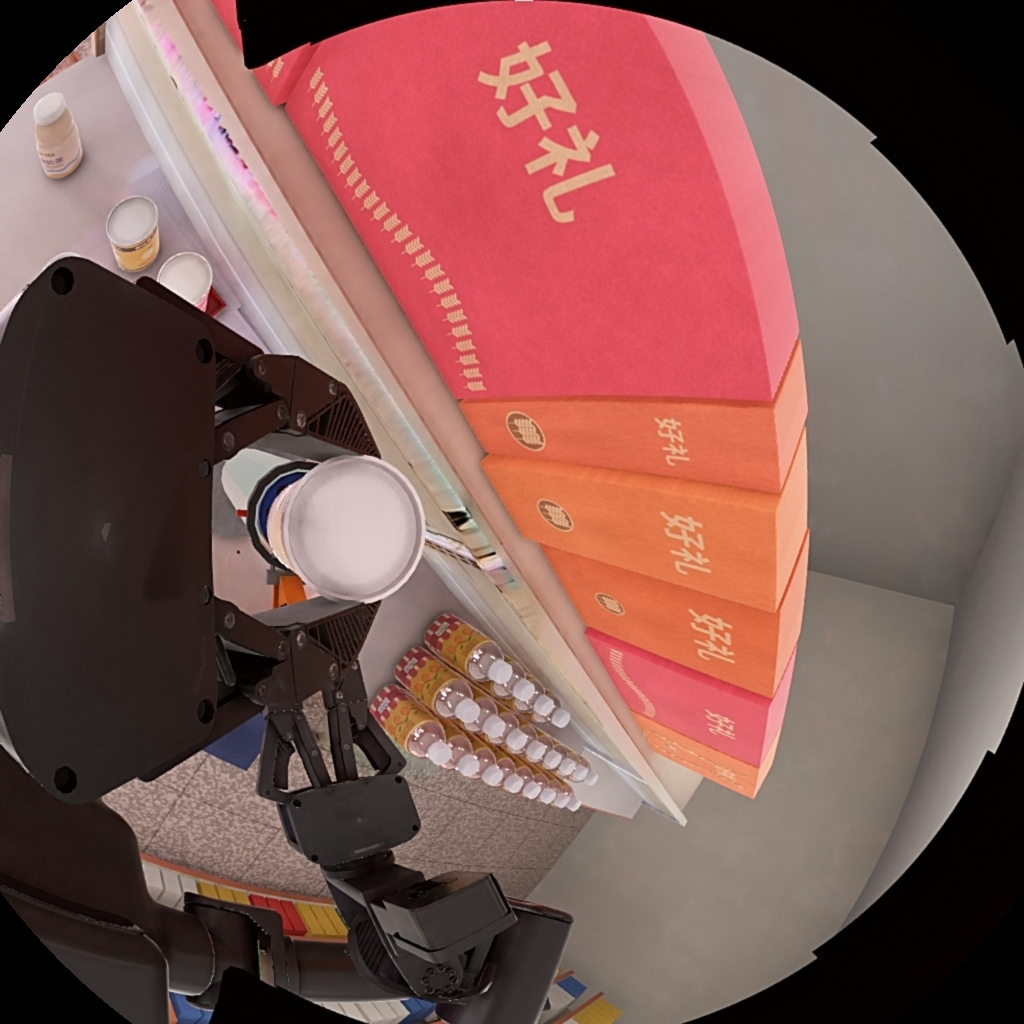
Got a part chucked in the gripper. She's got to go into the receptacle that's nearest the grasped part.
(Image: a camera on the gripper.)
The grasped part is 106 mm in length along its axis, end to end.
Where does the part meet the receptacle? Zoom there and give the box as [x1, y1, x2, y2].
[230, 420, 460, 650]
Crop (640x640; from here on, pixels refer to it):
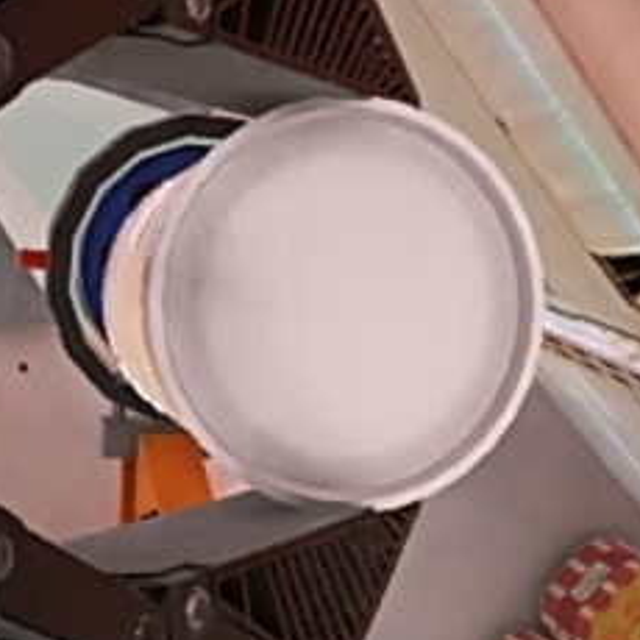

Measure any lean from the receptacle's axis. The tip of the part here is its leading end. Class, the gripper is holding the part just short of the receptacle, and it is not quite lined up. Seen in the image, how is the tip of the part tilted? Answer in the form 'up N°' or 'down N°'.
down 12°

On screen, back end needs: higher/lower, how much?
Lower, 12°

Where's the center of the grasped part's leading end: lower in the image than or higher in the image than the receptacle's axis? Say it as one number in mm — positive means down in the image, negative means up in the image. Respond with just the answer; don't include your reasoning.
0.5

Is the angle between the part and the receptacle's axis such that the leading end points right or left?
Right

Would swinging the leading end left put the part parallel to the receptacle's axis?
Yes

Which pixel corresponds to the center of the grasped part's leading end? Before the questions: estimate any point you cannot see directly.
[233, 298]

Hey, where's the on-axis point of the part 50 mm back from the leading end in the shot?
[277, 300]

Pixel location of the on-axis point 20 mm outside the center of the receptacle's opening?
[219, 288]

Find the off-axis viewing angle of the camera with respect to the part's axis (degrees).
10 deg

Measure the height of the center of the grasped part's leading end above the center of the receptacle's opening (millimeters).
29.7 mm

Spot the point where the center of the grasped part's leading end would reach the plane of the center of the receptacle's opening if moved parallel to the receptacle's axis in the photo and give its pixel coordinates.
[200, 274]

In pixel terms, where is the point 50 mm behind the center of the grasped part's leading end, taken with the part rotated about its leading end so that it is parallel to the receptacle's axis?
[306, 351]
